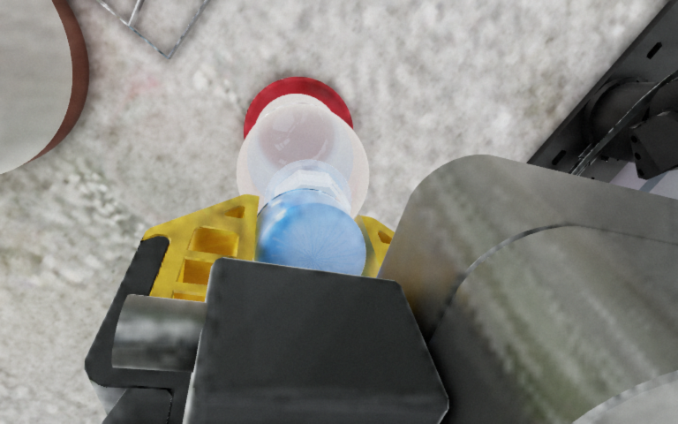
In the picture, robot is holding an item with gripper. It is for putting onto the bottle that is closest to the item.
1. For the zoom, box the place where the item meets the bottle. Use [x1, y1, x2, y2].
[210, 120, 400, 310]
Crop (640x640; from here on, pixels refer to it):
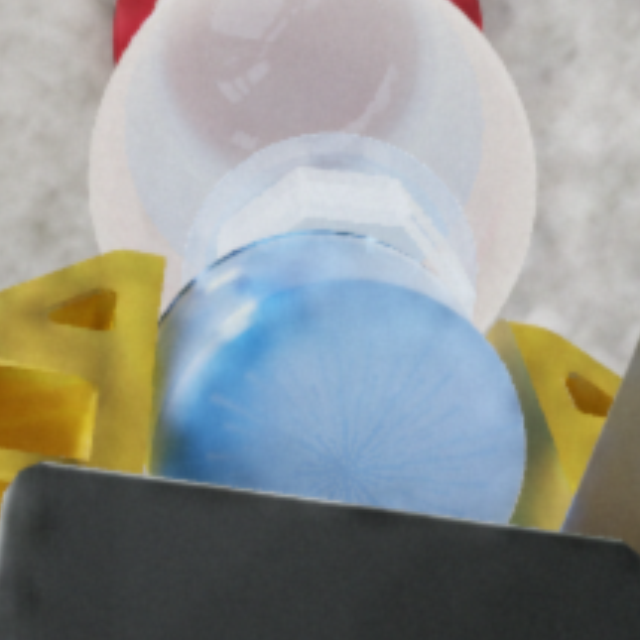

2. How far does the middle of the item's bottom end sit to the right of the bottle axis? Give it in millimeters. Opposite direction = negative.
-3.4

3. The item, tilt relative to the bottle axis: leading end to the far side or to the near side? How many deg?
Far side, 1.7°

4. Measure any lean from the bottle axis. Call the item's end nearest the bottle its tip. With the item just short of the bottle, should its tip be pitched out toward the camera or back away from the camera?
Out toward the camera

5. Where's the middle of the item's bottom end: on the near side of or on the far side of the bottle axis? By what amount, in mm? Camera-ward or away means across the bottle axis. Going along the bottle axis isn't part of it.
Far side, 3.8 mm

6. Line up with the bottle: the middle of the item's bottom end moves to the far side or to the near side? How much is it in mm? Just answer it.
Near side, 3.8 mm

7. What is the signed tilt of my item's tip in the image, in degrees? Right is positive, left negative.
-6.6°

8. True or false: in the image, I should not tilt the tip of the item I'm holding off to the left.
True
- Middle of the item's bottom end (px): x=312, y=397
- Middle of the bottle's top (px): x=340, y=334
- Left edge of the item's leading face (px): x=136, y=428
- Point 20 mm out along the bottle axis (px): x=352, y=409
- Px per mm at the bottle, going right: 10.4
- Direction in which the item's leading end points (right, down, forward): [-0.22, -0.25, 0.94]
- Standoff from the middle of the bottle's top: 6.0 mm
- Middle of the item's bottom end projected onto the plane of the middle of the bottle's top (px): x=309, y=375
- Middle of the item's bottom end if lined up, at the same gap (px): x=343, y=354
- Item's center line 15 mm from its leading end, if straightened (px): x=318, y=461
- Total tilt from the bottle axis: 6.8°
